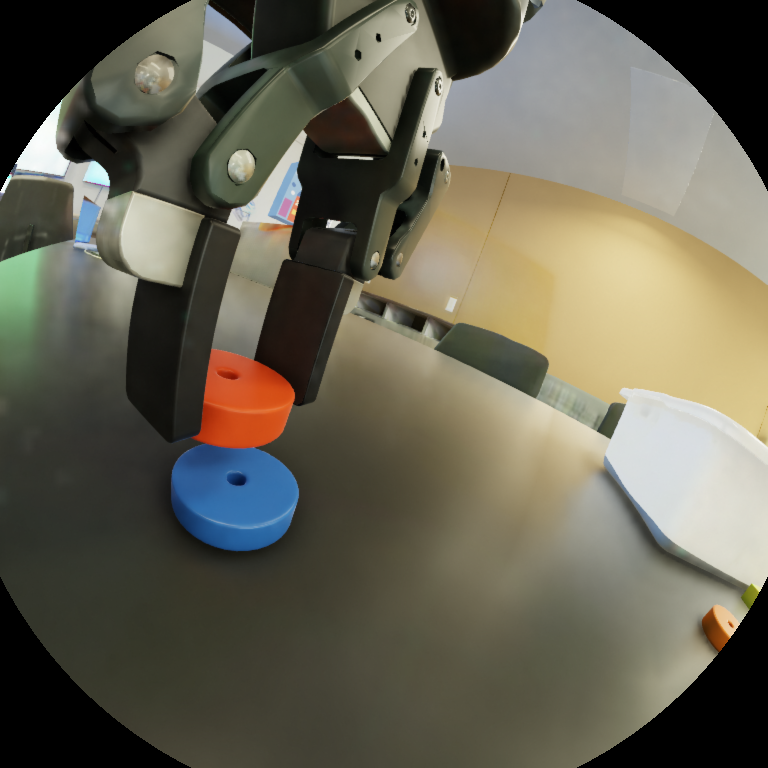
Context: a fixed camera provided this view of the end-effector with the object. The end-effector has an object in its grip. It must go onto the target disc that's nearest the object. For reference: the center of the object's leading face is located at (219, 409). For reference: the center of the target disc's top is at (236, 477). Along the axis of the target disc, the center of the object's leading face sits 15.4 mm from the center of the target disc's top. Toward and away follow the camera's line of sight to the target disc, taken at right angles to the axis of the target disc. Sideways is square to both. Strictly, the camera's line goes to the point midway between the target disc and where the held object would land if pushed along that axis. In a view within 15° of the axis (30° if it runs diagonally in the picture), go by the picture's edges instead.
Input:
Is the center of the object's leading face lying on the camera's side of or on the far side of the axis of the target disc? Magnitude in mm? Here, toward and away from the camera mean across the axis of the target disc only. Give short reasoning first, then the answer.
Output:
Lower end at (219, 409), target disc at (236, 477)
Gap along the axis ≈ 15.4 mm
Pushed straight on, it lands at (211, 457)
Its miss has a component of 14.2 px away from the camera
Scale that way ≈ 2.23 px/mm
Offset = 14.2 / 2.23 = 6.4 mm
Final answer: far side, 6.4 mm

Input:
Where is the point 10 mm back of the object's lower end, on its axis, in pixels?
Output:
(227, 373)

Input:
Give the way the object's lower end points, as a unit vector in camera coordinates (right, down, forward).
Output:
[-0.39, 0.89, 0.23]

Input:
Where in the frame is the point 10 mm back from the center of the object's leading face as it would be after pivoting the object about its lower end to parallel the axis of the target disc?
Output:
(226, 372)
